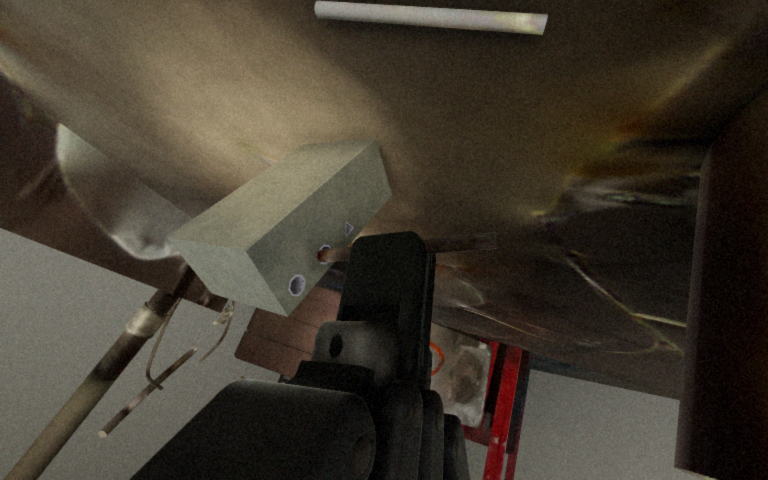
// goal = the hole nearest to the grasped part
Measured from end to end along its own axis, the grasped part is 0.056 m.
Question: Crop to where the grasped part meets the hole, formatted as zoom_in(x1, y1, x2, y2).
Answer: zoom_in(260, 200, 360, 300)
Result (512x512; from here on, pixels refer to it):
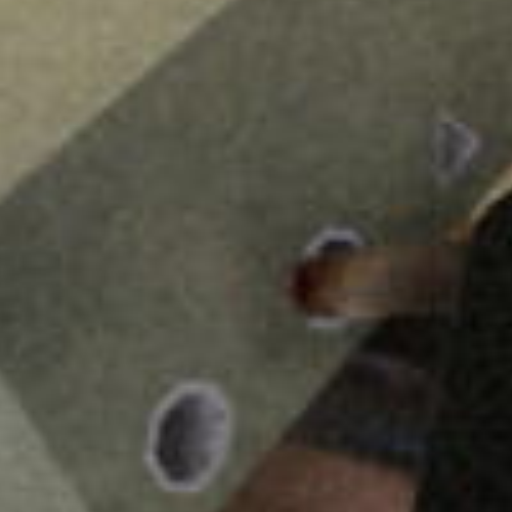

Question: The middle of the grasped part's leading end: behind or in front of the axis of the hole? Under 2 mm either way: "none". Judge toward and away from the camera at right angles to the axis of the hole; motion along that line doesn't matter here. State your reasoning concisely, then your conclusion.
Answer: Leading end at (314, 286), hole at (333, 279)
Gap along the axis ≈ 1.4 mm
Pushed straight in, it lands at (298, 284)
Its miss has a component of 34.4 px toward the viewer
Scale that way ≈ 10.28 px/mm
Offset = 34.4 / 10.28 = 3.3 mm
Answer: in front

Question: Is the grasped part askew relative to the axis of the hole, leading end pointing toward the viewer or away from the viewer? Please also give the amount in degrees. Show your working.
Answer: If it were straight, the grasped part would be seen about 48° from end-on
It's seen about 52° from end-on
Its back end leans 52 - 48 = 4° away from the viewer, so its leading end points toward the viewer
Answer: toward, 4 degrees

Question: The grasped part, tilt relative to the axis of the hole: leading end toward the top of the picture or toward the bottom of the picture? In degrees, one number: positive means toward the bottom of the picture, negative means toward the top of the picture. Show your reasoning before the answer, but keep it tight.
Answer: Leading end at (314, 286)
10 mm back along its center line: (443, 275)
If it were straight, that would be at (435, 305)
The difference has a component of 31.2 px toward the top of the picture
At about 16.18 px/mm, that's 31.2 / 16.18 = 1.9 mm
Its back end leans asin(1.9 / 10) = 11° that way, so its leading end points toward the bottom of the picture
Answer: 11

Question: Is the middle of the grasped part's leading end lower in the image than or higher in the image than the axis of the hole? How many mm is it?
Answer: lower, 0.7 mm

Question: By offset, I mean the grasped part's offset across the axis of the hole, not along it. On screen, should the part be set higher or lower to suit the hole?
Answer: higher

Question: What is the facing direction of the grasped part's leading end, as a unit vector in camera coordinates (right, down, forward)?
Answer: [-0.89, 0.09, 0.45]

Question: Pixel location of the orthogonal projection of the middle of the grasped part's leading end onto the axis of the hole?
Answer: (349, 281)
